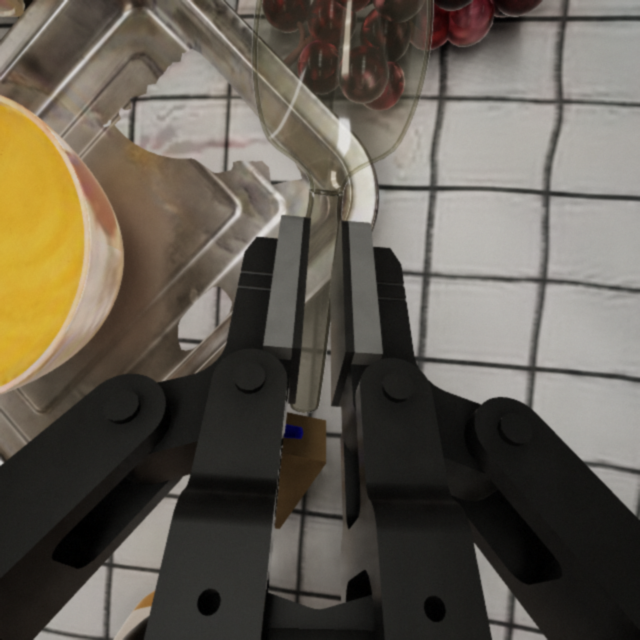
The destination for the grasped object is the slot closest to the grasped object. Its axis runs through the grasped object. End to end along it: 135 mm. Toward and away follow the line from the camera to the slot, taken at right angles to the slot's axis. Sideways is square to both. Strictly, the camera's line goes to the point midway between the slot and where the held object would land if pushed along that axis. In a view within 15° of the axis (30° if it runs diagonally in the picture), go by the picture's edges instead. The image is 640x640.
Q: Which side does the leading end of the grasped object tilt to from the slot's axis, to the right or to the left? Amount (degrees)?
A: Right, 13 deg
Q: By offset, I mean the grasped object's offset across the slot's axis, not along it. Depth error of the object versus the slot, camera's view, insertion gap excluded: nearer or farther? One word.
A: farther
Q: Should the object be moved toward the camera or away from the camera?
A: toward the camera
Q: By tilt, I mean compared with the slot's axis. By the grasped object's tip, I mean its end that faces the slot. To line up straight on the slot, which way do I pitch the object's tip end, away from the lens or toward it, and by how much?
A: Toward the lens, 7°
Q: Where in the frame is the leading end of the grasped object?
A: (303, 412)
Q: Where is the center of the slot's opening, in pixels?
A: (282, 430)
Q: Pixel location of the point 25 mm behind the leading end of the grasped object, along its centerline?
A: (308, 367)
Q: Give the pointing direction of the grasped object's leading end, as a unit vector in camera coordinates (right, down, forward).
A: [-0.08, 0.72, 0.69]
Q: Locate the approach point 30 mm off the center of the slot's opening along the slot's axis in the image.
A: (310, 376)
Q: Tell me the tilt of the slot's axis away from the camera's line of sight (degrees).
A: 35 deg
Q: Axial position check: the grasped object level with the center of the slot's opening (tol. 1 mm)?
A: Yes
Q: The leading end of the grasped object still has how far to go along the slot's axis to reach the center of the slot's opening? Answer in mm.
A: 0.7 mm
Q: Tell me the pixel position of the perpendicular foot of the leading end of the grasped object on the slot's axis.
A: (282, 428)
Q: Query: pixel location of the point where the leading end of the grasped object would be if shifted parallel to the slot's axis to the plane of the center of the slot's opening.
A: (303, 413)
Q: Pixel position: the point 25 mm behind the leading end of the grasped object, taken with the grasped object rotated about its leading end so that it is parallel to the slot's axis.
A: (327, 368)
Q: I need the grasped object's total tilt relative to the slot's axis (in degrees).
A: 15 deg
